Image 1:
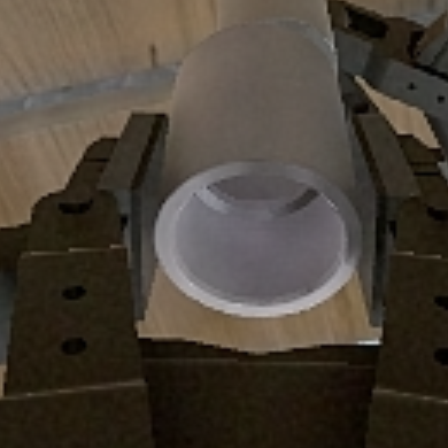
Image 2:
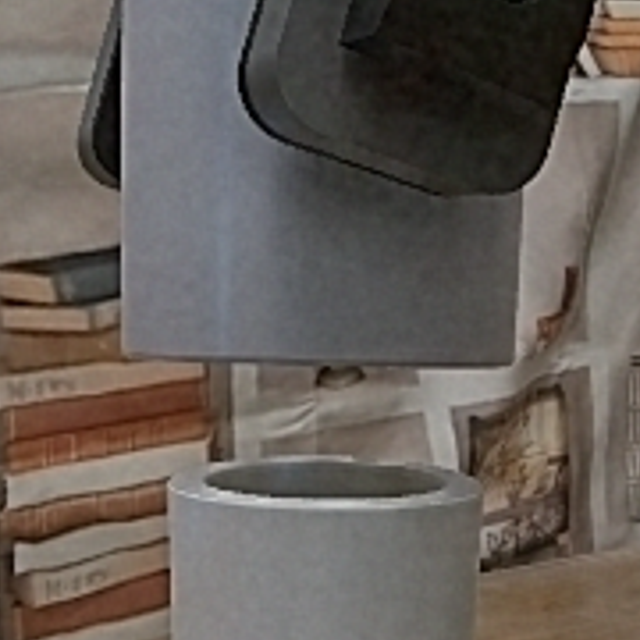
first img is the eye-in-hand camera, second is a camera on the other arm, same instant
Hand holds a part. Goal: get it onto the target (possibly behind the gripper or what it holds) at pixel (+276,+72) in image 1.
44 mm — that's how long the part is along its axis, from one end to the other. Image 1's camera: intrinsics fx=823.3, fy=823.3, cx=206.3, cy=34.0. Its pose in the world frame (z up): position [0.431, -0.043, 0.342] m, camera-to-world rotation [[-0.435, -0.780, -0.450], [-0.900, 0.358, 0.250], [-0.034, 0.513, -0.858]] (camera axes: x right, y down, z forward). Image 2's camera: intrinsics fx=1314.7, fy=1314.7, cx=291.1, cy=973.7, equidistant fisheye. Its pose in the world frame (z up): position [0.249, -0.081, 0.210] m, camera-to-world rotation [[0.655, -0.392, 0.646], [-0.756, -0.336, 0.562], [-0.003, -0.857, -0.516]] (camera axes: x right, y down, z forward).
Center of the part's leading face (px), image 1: (256, 93)
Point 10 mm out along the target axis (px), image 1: (278, 99)
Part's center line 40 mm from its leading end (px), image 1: (257, 227)
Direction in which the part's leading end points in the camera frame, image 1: [0.05, -0.49, 0.87]
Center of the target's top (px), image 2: (325, 476)
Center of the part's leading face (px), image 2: (318, 356)
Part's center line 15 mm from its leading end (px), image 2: (322, 189)
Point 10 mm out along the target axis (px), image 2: (325, 362)
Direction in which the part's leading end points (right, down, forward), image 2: [-0.02, 0.87, 0.50]
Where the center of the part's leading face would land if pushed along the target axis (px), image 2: (318, 468)
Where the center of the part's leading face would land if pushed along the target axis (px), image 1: (255, 66)
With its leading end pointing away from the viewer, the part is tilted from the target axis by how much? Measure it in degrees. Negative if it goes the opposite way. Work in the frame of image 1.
+2
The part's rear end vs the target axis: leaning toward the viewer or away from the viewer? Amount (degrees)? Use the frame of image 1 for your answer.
Toward, 2 degrees
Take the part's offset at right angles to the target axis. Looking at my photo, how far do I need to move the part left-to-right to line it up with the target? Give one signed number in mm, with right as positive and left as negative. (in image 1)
+4.4 mm
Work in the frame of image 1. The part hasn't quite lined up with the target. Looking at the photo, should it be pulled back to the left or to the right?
It should be pulled back to the right.
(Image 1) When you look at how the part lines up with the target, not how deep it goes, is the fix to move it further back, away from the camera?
Yes
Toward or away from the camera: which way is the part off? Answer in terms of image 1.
Toward the camera
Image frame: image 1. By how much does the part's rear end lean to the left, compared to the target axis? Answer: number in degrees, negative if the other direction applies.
+1
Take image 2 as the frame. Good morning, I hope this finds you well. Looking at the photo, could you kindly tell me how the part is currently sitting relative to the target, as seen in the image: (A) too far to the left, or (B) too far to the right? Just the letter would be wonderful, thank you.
A
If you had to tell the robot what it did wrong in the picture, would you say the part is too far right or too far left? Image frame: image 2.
I'd say it's too far left.
